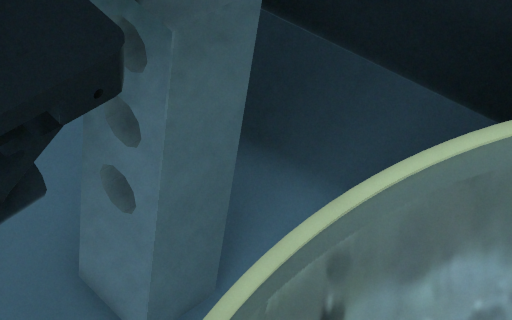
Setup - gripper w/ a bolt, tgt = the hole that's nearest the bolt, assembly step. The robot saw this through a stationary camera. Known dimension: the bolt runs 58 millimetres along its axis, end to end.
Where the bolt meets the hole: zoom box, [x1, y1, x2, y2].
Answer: [0, 50, 200, 250]
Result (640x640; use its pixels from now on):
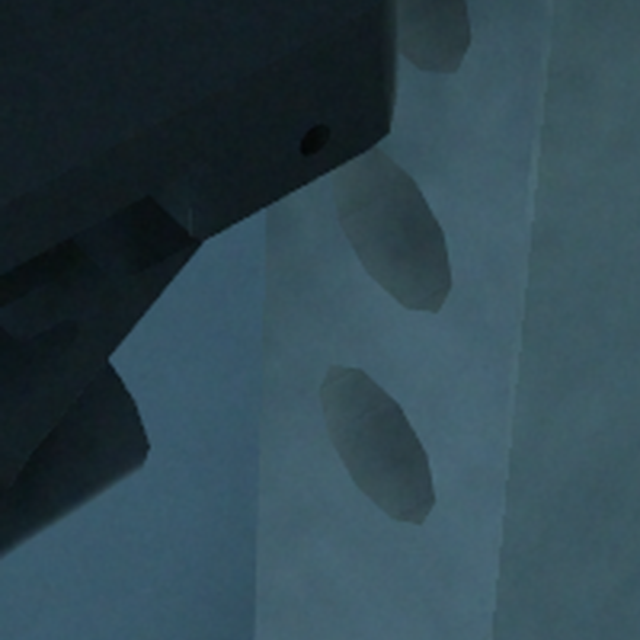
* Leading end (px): (95, 392)
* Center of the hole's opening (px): (390, 227)
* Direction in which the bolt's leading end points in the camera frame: [0.73, -0.50, 0.47]
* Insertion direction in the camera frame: [0.72, -0.44, 0.53]
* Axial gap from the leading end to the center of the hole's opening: 31.2 mm
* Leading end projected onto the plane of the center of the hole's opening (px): (370, 240)

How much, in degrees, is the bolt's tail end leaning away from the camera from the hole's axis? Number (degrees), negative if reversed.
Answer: 4

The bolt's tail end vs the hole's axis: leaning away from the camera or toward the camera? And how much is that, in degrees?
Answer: Away, 4°

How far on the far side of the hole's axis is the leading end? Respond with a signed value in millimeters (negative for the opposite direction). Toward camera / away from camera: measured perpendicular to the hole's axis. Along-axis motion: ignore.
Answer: 4.7

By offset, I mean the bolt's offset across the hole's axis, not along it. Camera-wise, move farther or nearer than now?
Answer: Nearer

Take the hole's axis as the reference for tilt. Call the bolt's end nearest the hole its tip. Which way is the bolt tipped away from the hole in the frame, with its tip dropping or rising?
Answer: rising

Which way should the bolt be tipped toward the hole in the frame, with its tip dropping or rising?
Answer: dropping
